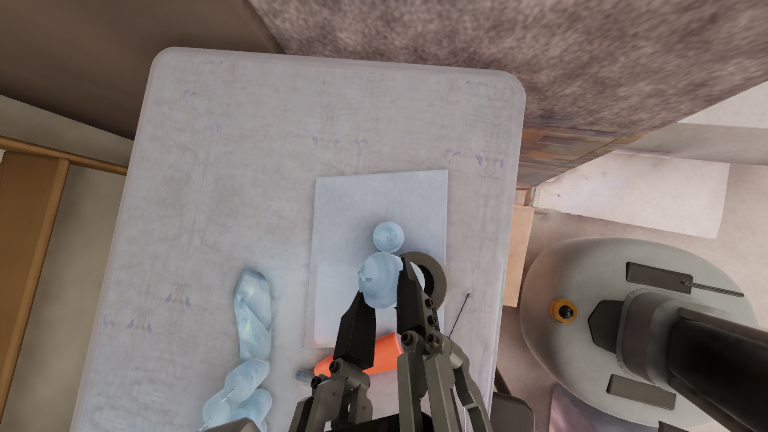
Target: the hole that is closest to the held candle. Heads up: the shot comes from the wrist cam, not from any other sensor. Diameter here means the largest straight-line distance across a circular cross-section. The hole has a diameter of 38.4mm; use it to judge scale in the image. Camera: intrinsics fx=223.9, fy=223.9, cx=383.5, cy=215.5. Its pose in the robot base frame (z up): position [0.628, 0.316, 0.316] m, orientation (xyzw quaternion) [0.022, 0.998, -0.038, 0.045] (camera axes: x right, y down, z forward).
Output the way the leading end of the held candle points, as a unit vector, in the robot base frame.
[-0.46, 0.24, -0.86]
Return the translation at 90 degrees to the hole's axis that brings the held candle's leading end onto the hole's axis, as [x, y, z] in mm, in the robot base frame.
[2.6, 1.1, -0.5]
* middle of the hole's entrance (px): (413, 283)
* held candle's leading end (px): (406, 282)
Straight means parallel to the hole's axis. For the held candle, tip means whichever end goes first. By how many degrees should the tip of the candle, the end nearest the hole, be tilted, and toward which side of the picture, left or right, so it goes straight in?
11° to the left
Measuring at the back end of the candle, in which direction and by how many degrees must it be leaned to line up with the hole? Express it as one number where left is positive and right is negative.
-11°
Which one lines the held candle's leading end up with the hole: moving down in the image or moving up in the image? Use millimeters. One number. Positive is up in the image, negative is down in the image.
-1.0
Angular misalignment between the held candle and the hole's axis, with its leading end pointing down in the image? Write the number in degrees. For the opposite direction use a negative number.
3
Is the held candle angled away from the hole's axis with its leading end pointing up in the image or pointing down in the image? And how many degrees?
3° down
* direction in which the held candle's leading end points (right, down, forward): [0.54, 0.29, 0.79]
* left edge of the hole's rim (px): (394, 283)
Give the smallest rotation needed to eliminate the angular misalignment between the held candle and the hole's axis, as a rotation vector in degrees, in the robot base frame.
[-3, -10, -1]
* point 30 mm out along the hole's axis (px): (404, 283)
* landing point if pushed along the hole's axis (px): (416, 282)
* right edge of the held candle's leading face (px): (425, 282)
